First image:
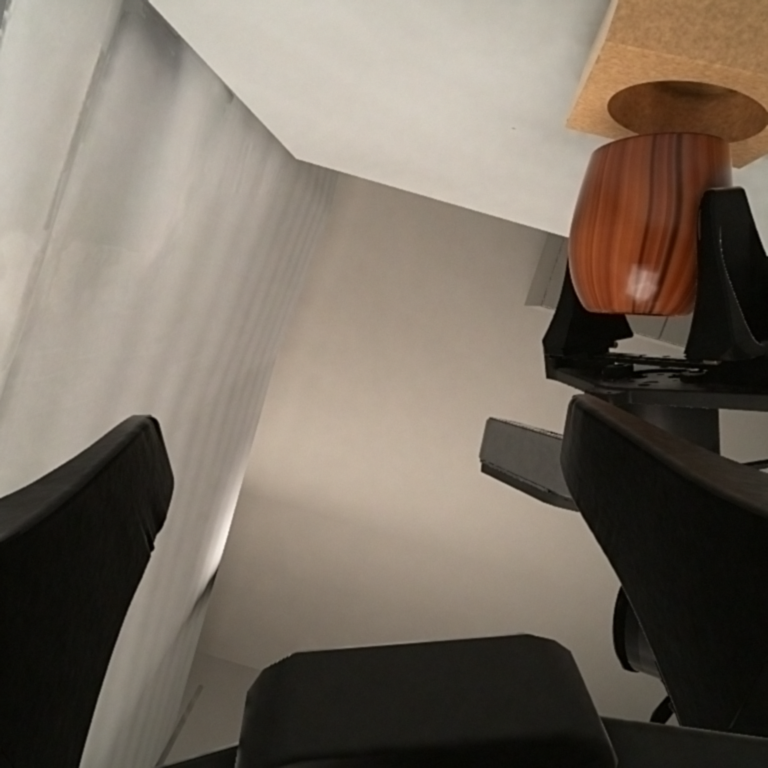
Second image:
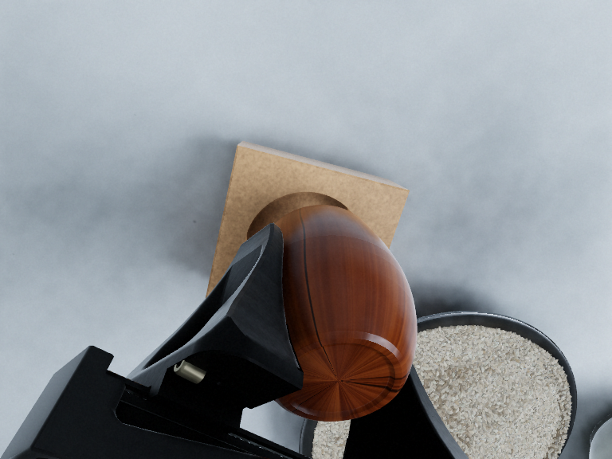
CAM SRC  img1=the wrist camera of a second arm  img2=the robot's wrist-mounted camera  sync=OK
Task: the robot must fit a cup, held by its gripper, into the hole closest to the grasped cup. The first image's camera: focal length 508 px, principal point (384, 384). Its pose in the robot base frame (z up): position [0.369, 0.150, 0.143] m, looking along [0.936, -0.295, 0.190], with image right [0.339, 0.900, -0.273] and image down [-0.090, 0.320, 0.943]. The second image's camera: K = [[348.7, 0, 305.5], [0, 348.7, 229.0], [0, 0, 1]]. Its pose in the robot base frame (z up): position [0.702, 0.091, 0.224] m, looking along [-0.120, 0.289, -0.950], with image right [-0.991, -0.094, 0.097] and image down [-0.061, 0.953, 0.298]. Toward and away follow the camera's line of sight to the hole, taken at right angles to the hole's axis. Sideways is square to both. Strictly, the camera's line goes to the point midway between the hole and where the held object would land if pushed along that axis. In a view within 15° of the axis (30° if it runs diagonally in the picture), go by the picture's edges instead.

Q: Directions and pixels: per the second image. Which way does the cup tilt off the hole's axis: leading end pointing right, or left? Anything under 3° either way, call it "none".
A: right

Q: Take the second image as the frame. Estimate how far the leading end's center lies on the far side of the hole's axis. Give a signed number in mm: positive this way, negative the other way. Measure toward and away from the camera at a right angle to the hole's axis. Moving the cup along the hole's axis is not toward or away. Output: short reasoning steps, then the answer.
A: The second image: leading end at (318, 255), hole at (304, 251)
The first image: leading end at (656, 152), hole at (682, 116)
Let g be the gap along the axis, d the offset away from the second image's camera, and s the offset to the right in the second image
s ≈ 6.9 mm
In the second image it looks 4.1 mm out along the axis: 0.37 g + 0.93 d - 0.04 s = 4.1
In the first image it looks 17.5 mm out along the axis: 0.93 g - 0.12 d - 0.35 s = 17.5
Solving: g = 20.9 mm, d = -3.6 mm
So: -3.6

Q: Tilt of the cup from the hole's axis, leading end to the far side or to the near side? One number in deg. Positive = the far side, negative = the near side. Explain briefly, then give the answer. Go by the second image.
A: If it were straight, the cup would be seen about 23° from end-on
It's seen about 34° from end-on
Its rear end leans 34 - 23 = 11° to the far side, so its leading end points to the near side
So: -11

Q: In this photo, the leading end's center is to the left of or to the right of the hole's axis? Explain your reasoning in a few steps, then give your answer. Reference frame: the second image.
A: Leading end at (318, 255), hole at (304, 251)
Gap along the axis ≈ 20.9 mm
Pushed straight in, it lands at (314, 242)
Its miss has a component of 11.2 px right
Scale that way ≈ 1.61 px/mm
Offset = 11.2 / 1.61 = 7.0 mm
So: right
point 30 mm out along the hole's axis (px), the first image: (660, 176)
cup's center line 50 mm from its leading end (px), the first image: (643, 252)
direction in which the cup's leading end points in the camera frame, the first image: [0.06, -0.99, -0.14]
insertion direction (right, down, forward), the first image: [0.27, -0.94, -0.19]
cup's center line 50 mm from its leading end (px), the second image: (328, 319)
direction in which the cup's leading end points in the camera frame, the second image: [-0.06, -0.50, 0.87]
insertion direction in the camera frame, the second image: [-0.10, -0.30, 0.95]
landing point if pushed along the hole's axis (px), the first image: (672, 110)
